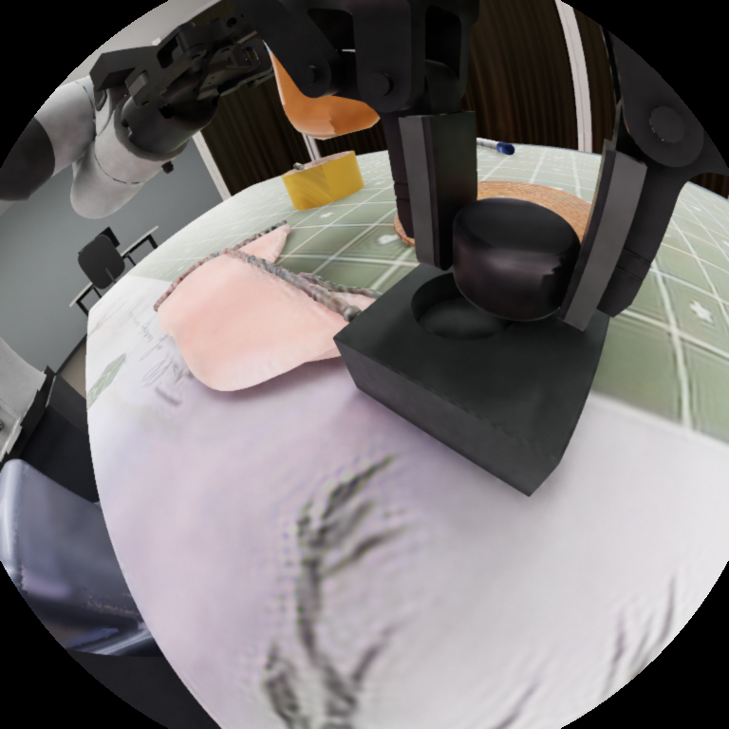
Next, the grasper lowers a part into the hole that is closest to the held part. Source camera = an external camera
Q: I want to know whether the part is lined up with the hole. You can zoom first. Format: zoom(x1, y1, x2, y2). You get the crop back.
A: zoom(320, 120, 640, 440)
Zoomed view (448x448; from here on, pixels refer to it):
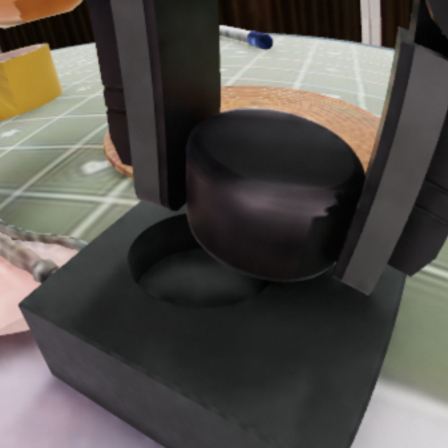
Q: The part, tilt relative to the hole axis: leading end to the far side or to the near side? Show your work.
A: If it were straight, the part would be seen about 57° from end-on
It's seen about 51° from end-on
Its upper end leans 57 - 51 = 6° to the near side, so its leading end points to the far side
Answer: far side
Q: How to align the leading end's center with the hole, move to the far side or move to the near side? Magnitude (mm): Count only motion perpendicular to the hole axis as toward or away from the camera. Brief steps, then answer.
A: Leading end at (265,225), hole at (203,252)
Gap along the axis ≈ 7.3 mm
Pushed straight in, it lands at (263,256)
Its miss has a component of 1.5 px to the near side
Scale that way ≈ 3.08 px/mm
Offset = 1.5 / 3.08 = 0.5 mm
Answer: far side, 0.5 mm
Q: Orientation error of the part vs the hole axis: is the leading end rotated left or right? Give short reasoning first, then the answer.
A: Leading end at (265,225)
10 mm back along its center line: (273,181)
If it were straight, that would be at (266,177)
The difference has a component of 5.9 px right
At about 5.72 px/mm, that's 5.9 / 5.72 = 1.0 mm
Its upper end leans asin(1.0 / 10) = 6° that way, so its leading end points left
Answer: left
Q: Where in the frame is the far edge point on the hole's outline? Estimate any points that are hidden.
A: (206,211)
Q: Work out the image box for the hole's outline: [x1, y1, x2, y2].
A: [127, 211, 280, 307]
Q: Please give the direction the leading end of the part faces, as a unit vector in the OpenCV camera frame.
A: [0.21, 0.54, 0.82]
